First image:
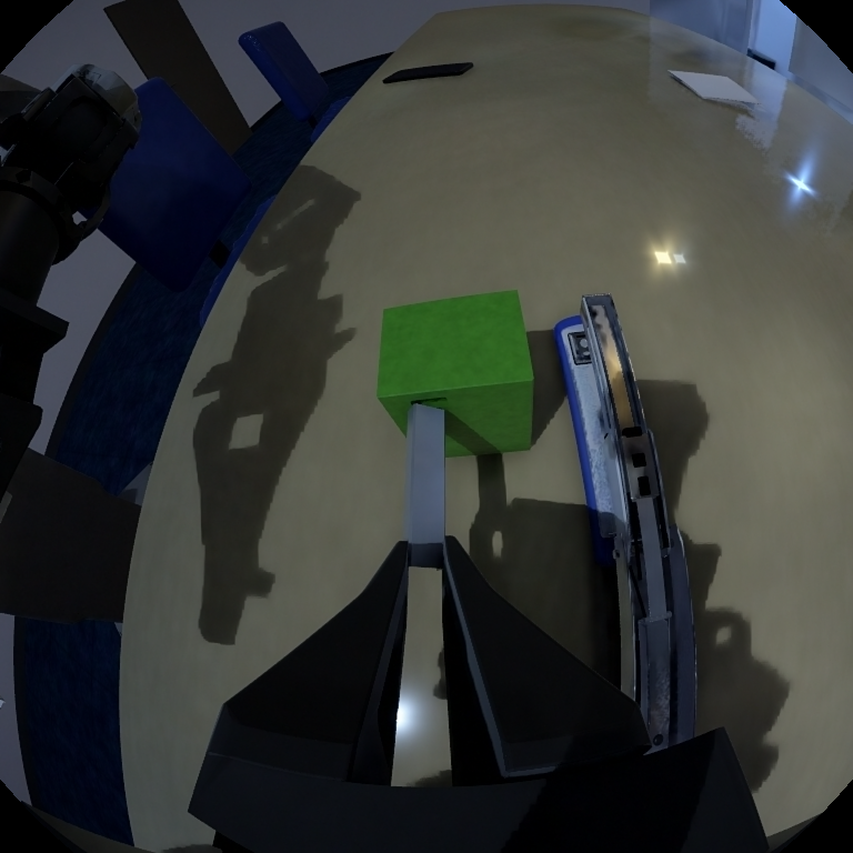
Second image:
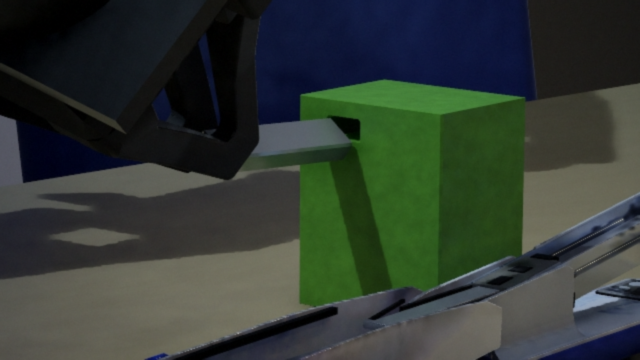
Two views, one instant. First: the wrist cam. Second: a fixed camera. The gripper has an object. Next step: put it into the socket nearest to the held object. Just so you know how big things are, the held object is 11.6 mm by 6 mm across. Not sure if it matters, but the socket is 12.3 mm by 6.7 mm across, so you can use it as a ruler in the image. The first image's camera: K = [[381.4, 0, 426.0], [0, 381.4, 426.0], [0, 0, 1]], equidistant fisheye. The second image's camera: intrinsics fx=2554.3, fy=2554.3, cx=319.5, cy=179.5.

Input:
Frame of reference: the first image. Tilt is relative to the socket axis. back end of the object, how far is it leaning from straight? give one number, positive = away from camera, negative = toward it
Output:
-3°

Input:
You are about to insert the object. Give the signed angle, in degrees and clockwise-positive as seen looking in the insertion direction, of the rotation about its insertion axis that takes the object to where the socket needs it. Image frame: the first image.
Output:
-36°

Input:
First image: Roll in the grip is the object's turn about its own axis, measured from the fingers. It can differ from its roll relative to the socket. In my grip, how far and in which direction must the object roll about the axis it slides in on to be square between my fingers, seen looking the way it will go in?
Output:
22° counterclockwise

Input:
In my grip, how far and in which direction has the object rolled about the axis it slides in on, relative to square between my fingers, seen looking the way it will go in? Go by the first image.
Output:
22° clockwise

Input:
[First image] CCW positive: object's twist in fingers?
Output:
-22°

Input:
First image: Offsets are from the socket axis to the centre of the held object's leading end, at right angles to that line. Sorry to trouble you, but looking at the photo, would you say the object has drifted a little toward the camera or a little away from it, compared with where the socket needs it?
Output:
away

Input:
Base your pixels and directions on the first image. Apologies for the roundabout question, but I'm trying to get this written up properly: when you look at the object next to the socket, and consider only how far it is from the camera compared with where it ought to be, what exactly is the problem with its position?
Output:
It's too far from the camera

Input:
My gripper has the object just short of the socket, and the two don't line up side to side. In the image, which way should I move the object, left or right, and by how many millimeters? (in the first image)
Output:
Right, 1.0 mm

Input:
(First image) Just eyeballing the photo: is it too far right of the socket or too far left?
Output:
It's too far left.

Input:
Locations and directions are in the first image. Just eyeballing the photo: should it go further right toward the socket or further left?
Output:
It should go further right.
